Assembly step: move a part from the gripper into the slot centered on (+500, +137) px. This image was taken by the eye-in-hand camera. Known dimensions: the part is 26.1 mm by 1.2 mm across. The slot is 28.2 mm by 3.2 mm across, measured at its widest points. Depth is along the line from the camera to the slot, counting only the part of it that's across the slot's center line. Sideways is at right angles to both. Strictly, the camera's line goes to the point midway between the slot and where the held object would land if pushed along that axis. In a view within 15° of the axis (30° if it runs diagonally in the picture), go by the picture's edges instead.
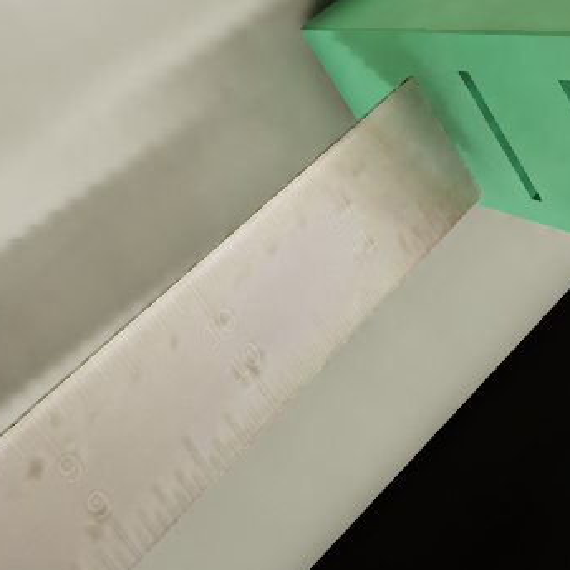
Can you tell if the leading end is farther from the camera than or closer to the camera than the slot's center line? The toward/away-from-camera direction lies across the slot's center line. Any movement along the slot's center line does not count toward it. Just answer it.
farther
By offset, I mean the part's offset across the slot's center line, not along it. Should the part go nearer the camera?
Yes
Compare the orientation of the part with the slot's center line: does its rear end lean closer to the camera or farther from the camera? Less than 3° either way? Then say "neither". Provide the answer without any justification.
closer
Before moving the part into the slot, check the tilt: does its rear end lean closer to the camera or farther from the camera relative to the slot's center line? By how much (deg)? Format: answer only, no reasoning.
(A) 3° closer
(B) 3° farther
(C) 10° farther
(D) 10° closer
D
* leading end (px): [447, 135]
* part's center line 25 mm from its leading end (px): [351, 228]
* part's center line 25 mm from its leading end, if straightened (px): [341, 228]
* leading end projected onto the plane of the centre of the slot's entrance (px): [464, 120]
